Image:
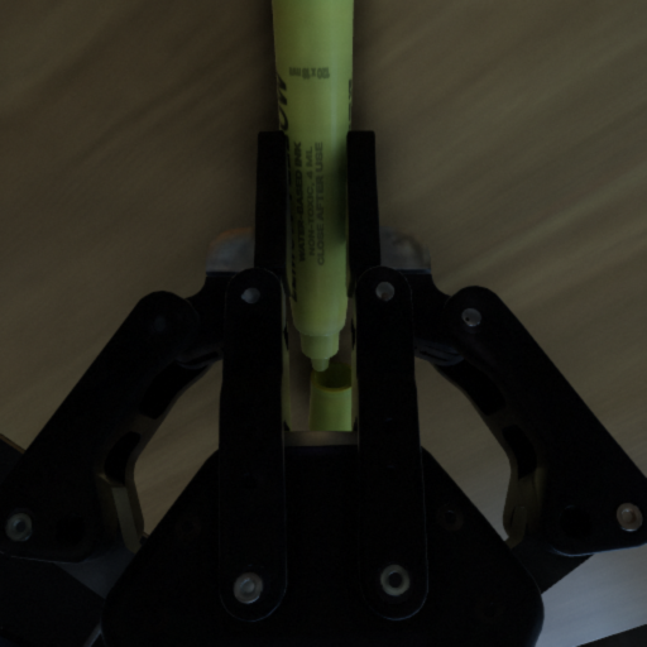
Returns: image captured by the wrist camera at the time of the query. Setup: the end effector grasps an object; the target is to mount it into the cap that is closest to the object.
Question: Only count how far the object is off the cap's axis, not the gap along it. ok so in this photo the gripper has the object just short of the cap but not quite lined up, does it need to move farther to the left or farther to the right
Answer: farther to the right

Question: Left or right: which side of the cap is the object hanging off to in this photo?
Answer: left
